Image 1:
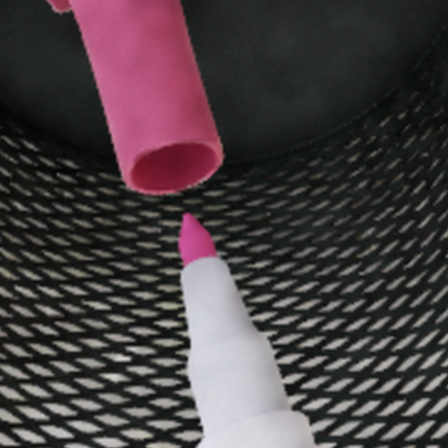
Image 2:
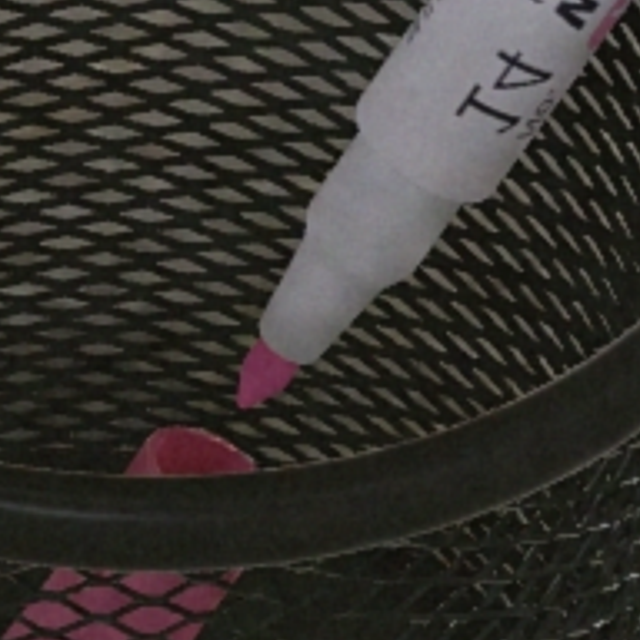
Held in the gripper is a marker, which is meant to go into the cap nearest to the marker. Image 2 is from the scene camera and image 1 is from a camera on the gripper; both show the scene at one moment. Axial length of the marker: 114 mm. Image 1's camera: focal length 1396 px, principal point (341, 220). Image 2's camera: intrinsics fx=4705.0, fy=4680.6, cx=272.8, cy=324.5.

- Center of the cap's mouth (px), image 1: (173, 167)
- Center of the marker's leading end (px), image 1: (187, 215)
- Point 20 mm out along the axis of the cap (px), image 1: (222, 338)
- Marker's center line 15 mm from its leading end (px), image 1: (226, 347)
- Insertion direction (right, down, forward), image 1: [-0.29, -0.85, 0.44]
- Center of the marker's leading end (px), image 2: (242, 404)
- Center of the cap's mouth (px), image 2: (213, 479)
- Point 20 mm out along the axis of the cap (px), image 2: (359, 274)
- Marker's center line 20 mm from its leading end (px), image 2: (391, 194)
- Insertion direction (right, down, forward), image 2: [-0.50, 0.71, 0.49]
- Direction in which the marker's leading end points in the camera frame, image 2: [-0.50, 0.72, 0.48]
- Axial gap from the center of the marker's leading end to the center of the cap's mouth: 6.7 mm
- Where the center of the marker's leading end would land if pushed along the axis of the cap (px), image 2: (194, 472)
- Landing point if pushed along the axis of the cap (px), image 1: (171, 160)
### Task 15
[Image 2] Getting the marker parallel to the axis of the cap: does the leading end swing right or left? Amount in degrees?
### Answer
0°
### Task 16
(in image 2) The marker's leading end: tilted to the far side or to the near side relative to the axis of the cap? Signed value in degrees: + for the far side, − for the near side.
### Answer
0
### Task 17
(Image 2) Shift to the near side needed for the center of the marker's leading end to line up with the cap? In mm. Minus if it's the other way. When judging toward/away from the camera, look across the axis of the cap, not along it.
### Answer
-0.7
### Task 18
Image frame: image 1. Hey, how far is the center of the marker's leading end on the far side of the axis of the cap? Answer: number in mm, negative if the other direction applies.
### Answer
-1.6
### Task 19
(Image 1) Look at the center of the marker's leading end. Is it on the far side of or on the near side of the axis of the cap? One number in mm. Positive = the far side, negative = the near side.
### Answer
-1.6
